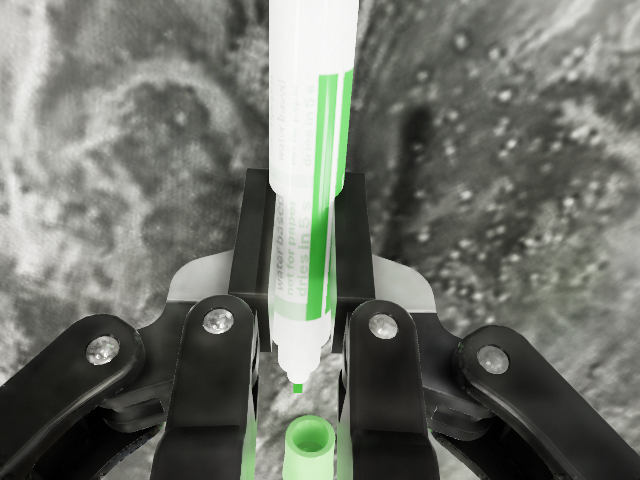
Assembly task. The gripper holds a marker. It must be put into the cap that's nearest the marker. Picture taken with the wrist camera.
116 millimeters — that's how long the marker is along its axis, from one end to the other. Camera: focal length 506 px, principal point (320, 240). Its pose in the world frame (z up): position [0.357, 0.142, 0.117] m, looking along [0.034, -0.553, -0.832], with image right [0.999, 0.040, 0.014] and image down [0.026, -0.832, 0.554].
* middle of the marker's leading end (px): (297, 389)
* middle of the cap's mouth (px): (310, 435)
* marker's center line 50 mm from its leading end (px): (303, 254)
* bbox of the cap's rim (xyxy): [291, 419, 329, 452]
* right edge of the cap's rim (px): (329, 436)
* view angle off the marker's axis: 40°
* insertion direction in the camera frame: [-0.05, 0.84, 0.55]
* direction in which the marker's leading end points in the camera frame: [-0.05, 0.84, 0.54]
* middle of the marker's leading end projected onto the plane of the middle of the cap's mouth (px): (295, 447)
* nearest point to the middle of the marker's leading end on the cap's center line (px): (314, 377)
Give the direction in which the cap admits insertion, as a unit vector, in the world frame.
[-0.01, -1.00, 0.01]
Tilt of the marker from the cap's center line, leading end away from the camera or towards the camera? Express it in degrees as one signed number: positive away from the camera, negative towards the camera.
0
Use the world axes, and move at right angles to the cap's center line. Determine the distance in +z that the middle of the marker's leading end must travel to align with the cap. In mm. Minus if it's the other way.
-4.7
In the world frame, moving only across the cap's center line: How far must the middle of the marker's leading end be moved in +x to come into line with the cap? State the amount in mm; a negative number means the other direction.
5.0
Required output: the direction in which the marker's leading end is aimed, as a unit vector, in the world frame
[-0.01, -1.00, 0.01]
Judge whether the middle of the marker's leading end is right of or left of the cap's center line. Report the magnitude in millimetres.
left, 4.9 mm
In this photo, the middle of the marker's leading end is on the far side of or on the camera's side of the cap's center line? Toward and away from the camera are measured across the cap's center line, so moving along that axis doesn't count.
camera's side
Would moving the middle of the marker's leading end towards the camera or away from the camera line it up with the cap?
away
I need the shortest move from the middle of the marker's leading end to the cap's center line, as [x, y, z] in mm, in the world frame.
[5.0, -0.1, -4.7]
